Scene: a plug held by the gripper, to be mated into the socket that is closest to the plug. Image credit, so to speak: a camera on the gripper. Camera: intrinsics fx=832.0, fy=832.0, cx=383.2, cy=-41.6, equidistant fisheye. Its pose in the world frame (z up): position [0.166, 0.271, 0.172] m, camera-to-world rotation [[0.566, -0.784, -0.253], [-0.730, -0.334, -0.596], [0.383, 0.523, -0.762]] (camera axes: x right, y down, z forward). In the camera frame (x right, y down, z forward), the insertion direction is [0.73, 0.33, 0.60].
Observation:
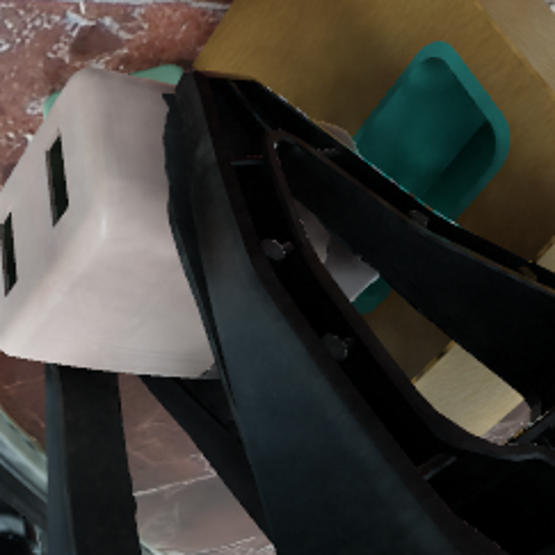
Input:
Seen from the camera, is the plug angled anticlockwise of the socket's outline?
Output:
No
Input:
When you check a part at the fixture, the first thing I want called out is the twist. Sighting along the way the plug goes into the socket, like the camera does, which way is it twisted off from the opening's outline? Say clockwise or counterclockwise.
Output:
clockwise
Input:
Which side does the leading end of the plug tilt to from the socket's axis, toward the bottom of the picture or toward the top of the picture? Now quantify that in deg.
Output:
Up, 1°
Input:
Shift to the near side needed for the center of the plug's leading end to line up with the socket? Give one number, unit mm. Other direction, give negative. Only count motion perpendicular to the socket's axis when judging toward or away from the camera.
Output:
-4.3
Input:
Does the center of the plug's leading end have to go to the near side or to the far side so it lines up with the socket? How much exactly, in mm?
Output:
Far side, 4.3 mm
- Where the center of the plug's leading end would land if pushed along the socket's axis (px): [397, 269]
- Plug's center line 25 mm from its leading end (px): [254, 252]
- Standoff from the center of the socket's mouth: 5.4 mm
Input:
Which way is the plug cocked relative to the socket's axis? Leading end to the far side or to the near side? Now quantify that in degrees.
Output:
Far side, 1°
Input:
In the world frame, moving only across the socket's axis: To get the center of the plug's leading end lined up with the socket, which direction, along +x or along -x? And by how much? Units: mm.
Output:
+x, 9.3 mm
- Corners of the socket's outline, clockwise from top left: [432, 43], [507, 146], [360, 312], [308, 202]
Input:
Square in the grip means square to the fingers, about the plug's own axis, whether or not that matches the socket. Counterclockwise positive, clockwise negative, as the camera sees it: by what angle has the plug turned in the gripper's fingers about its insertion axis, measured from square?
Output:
-2°
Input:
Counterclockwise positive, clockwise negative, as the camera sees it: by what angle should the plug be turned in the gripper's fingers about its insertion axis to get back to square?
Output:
2°
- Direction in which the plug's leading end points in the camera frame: [0.72, 0.32, 0.62]
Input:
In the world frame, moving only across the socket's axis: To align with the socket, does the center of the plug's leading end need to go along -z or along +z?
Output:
-z
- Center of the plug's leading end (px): [374, 266]
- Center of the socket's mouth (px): [397, 179]
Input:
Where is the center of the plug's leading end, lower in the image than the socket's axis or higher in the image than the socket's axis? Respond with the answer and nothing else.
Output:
Lower
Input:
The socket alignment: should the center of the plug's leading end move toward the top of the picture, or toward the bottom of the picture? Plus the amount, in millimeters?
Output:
Up, 16.0 mm
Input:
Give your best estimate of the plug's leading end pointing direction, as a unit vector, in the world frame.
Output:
[0.00, -1.00, -0.03]
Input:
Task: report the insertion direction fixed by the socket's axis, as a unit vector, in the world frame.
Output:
[0.00, -1.00, 0.00]
